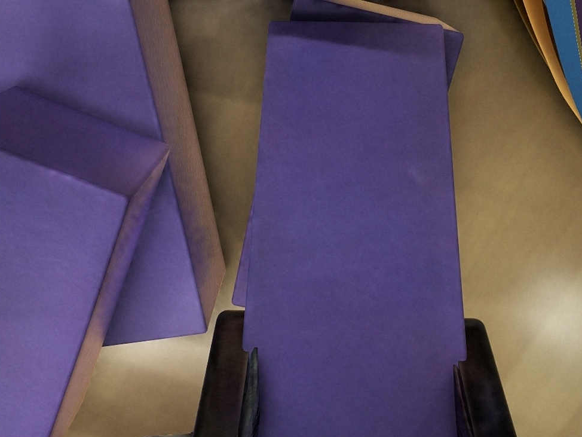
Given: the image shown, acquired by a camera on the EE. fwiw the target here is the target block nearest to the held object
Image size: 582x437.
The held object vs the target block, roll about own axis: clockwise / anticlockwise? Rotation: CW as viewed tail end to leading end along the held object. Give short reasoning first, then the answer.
Across its leading end, its midline runs from (267, 194) to (429, 199)
Matched to the target block, that would run from (268, 179) to (426, 214)
So it's rolled about 11° anticlockwise
Final answer: Anticlockwise
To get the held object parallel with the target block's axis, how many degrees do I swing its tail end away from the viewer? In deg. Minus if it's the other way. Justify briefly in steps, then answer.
Leading end at (347, 197)
50 mm back along its center line: (357, 274)
If it were straight, that would be at (358, 299)
The difference has a component of 23.8 px toward the viewer
At about 5.73 px/mm, that's 23.8 / 5.73 = 4.2 mm
Its tail end leans asin(4.2 / 50) = 5° that way, so its leading end points away from the viewer
Final answer: 5
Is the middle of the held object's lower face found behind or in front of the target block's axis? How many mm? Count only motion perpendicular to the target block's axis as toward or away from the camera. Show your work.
Leading end at (347, 197), target block at (339, 180)
Gap along the axis ≈ 5.9 mm
Pushed straight on, it lands at (347, 188)
Its miss has a component of 9.1 px away from the viewer
Scale that way ≈ 4.13 px/mm
Offset = 9.1 / 4.13 = 2.2 mm
Final answer: Behind, 2.2 mm
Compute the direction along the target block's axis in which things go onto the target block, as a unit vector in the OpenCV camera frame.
[0.03, -0.37, 0.93]
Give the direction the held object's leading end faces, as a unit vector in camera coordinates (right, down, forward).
[0.03, -0.29, 0.96]
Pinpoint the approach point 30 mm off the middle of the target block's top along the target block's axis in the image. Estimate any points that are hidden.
(342, 227)
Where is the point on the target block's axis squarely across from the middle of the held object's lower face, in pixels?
(339, 188)
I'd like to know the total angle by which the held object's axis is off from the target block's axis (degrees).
5°
